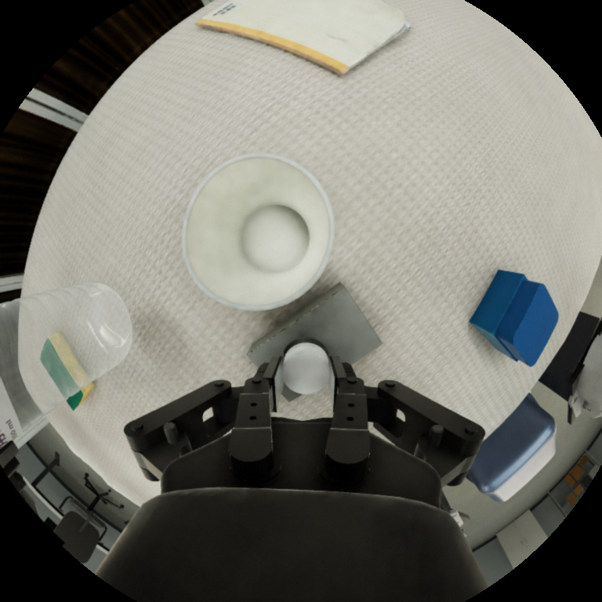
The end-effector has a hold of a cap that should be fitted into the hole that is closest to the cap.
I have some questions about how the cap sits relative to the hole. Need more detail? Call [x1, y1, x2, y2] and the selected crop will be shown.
[250, 320, 350, 420]
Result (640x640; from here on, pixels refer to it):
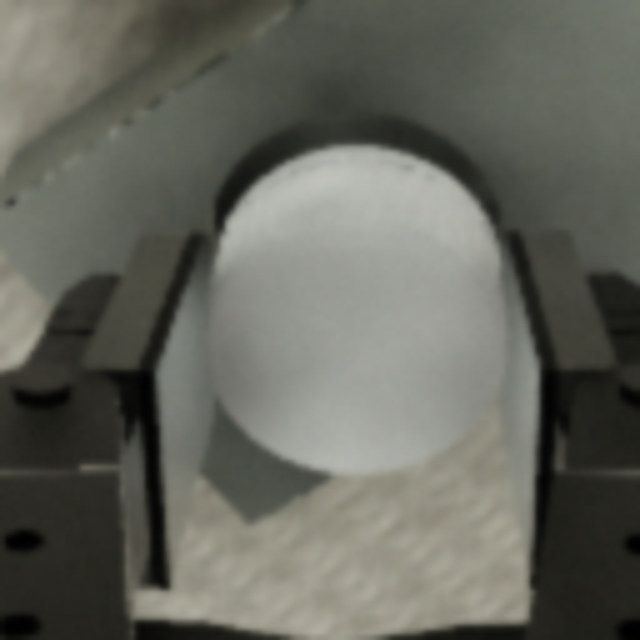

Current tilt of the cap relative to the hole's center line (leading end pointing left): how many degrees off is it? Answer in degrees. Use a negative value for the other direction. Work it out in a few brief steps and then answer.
Leading end at [358, 277]
10 mm back along its center line: [356, 318]
If it were straight, that would be at [358, 320]
The difference has a component of 2.1 px left
At about 9.45 px/mm, that's 2.1 / 9.45 = 0.2 mm
Its tail end leans asin(0.2 / 10) = 1° that way, so its leading end points right
Answer: -1

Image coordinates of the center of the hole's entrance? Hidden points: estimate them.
[355, 250]

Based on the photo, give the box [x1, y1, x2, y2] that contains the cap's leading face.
[216, 145, 500, 398]

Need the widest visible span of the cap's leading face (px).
285 px

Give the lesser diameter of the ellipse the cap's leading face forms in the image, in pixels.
252 px

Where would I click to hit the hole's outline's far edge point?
[356, 378]

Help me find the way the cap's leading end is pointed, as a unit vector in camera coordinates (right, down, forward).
[0.04, -0.19, 0.98]

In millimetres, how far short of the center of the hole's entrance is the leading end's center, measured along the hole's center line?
7.0 mm

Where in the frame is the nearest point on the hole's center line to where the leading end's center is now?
[355, 278]

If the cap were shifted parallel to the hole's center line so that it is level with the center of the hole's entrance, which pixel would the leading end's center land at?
[358, 249]

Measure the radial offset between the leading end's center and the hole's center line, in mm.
0.3 mm
